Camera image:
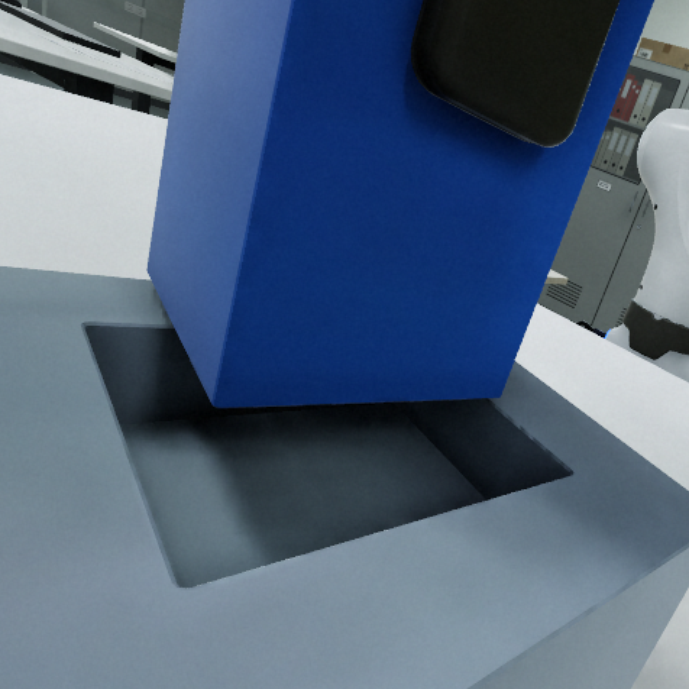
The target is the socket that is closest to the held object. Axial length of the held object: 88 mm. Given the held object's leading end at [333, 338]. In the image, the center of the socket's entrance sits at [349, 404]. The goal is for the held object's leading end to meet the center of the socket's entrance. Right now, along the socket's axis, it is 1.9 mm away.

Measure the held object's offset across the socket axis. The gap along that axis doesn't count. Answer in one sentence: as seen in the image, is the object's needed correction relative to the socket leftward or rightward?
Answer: Its needed correction is rightward.
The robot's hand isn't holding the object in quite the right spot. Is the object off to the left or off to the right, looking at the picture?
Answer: It's off to the left.
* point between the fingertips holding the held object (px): [396, 99]
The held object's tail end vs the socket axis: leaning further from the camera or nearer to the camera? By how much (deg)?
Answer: 0°
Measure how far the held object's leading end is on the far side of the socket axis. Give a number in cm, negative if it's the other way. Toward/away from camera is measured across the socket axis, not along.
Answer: 1.88
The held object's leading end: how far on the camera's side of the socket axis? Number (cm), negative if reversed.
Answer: -1.88
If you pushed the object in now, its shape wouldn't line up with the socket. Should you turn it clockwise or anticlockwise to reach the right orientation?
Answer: Turn it anticlockwise.
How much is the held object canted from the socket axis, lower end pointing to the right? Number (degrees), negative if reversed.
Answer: -1
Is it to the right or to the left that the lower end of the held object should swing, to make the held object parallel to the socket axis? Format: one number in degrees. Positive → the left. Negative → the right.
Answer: -1
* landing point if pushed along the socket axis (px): [330, 348]
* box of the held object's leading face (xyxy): [145, 270, 501, 410]
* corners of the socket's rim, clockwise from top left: [80, 322], [413, 335], [575, 473], [177, 590]
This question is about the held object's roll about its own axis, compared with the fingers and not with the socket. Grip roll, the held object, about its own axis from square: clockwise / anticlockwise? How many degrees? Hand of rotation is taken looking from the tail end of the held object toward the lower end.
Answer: clockwise, 1°
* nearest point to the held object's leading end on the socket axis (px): [352, 393]
